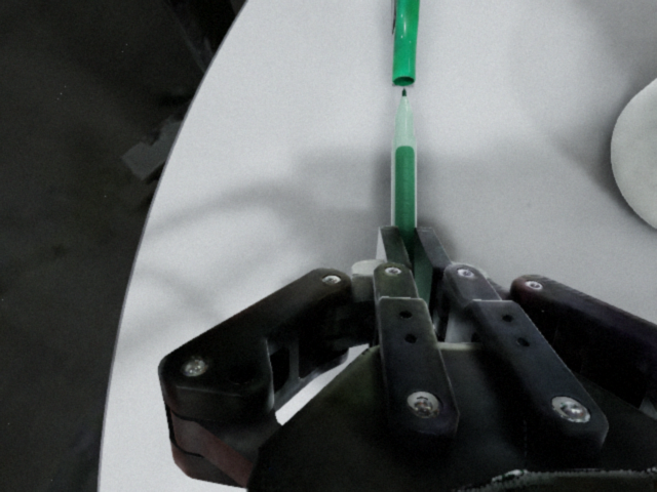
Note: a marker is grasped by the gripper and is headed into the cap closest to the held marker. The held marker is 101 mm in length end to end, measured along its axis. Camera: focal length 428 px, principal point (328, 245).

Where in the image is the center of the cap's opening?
(403, 81)

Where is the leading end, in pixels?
(404, 87)

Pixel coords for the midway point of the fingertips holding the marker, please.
(403, 249)

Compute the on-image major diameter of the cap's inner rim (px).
20 px

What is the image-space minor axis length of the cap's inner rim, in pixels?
9 px

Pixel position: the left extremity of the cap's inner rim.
(393, 81)

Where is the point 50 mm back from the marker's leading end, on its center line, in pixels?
(404, 195)

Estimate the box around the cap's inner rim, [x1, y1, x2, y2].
[393, 76, 413, 85]

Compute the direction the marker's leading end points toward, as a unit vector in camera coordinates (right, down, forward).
[0.04, -0.98, 0.21]

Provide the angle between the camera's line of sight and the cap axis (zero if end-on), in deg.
65 degrees

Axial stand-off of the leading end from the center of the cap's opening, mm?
3.8 mm

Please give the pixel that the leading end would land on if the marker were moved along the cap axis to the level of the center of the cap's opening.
(404, 79)

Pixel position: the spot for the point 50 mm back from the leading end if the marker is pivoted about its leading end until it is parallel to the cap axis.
(402, 200)

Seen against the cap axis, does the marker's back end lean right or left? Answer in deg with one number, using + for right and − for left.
1

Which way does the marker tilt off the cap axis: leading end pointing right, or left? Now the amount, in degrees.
Left, 1 degree

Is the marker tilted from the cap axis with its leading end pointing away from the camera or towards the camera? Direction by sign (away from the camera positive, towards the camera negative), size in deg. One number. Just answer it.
8

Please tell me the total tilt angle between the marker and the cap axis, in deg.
8 degrees
